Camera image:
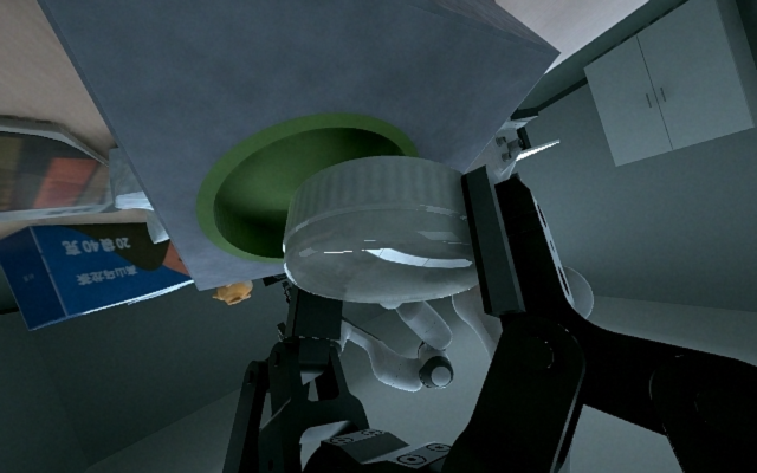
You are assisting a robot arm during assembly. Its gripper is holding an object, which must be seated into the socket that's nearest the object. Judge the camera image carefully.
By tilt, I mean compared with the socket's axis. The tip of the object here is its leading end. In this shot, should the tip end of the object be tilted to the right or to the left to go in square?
It should be tilted to the left.
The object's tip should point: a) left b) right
a
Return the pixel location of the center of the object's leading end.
[385, 221]
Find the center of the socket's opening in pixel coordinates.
[325, 209]
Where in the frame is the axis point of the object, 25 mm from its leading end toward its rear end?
[387, 286]
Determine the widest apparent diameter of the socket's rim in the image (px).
203 px
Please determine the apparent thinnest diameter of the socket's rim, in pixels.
122 px
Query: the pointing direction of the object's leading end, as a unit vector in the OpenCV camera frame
[-0.01, -0.89, 0.45]
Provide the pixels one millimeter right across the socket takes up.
2.5
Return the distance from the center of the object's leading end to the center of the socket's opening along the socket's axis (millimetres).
15 mm
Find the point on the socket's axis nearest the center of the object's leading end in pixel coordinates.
[336, 240]
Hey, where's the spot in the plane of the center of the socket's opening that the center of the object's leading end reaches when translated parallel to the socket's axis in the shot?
[371, 193]
